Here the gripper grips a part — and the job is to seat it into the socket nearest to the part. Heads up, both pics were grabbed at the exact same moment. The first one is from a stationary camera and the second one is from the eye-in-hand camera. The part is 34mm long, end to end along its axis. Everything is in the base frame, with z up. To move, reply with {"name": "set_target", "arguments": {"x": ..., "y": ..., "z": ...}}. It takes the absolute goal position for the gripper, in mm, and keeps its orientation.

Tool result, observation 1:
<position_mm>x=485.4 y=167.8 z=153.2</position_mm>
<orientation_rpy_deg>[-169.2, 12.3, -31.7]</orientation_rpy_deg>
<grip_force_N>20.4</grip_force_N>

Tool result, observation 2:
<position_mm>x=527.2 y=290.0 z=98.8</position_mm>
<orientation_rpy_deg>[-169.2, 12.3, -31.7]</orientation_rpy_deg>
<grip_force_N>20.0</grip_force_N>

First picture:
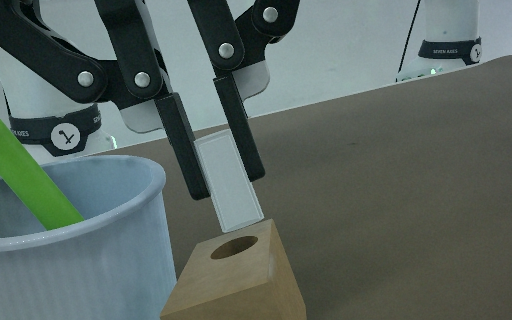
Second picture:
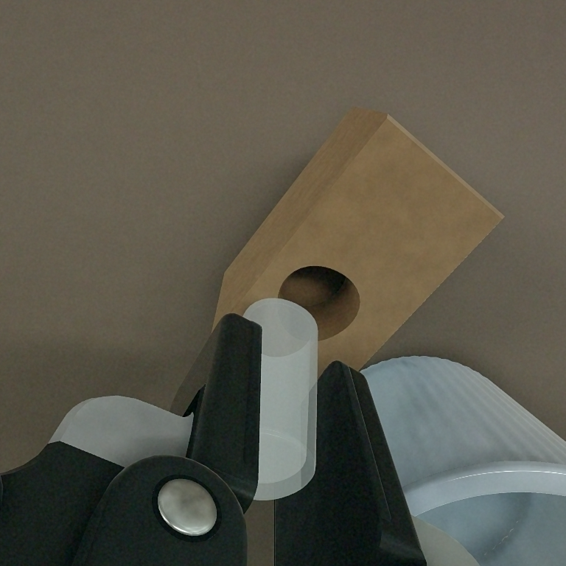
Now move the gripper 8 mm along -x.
{"name": "set_target", "arguments": {"x": 519.2, "y": 290.0, "z": 98.8}}
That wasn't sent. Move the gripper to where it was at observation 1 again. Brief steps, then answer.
Now at x=527.2 y=290.0 z=98.8
Move by x=-41.8 y=-122.2 z=54.4
x: 527.2 - 41.8 = 485.4
y: 290.0 - 122.2 = 167.8
z: 98.8 + 54.4 = 153.2
Answer: {"name": "set_target", "arguments": {"x": 485.4, "y": 167.8, "z": 153.2}}
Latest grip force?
20.0 N
